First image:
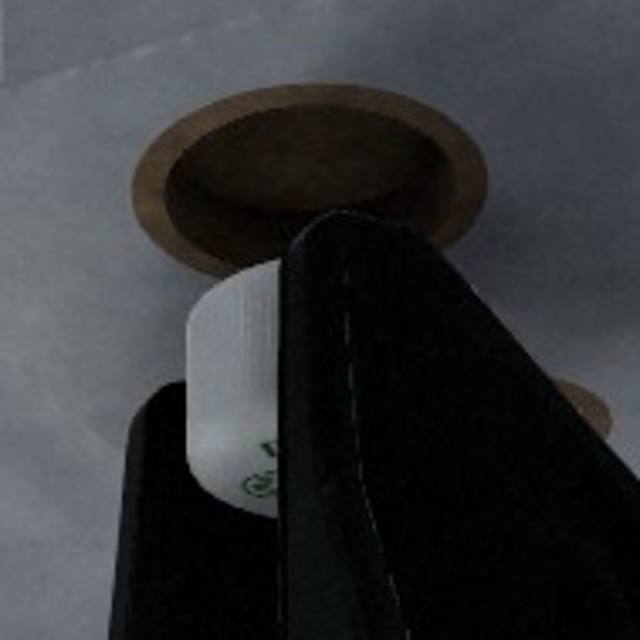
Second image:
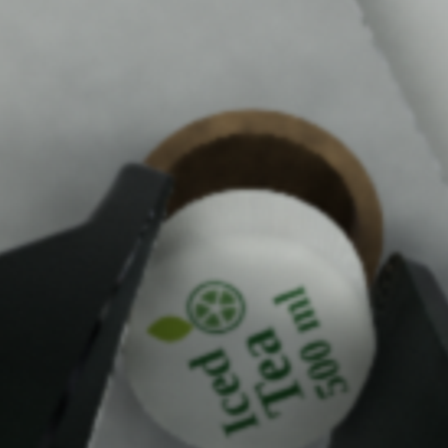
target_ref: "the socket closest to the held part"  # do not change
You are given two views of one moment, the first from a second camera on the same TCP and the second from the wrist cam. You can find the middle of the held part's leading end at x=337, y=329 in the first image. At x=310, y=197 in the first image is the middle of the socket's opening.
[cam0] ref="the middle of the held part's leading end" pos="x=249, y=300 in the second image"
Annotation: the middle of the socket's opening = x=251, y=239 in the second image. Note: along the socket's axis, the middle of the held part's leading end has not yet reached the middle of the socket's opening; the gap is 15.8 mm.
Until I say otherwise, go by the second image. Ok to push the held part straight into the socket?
No. Shift the held part 0.7 mm right and 2.2 mm towards the camera. Then guide it straight in.
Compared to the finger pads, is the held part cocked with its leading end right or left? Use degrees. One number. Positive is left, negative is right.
-0.4
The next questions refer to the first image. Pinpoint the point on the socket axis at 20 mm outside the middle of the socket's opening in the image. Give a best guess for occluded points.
x=318, y=361
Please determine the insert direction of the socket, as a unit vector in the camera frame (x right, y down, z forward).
[-0.04, -0.82, 0.58]
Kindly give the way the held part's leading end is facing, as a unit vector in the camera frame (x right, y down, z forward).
[-0.03, -0.83, 0.55]
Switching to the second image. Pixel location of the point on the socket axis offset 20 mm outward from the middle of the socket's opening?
x=254, y=298
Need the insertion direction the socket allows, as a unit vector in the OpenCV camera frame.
[-0.02, -0.41, 0.91]
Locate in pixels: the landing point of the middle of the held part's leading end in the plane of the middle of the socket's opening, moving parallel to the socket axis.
x=246, y=254
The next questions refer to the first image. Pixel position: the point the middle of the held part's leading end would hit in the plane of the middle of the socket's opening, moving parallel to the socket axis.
x=330, y=202
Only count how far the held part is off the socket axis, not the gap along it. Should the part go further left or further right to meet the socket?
left
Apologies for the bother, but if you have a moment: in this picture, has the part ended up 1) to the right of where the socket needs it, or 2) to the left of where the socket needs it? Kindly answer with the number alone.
1
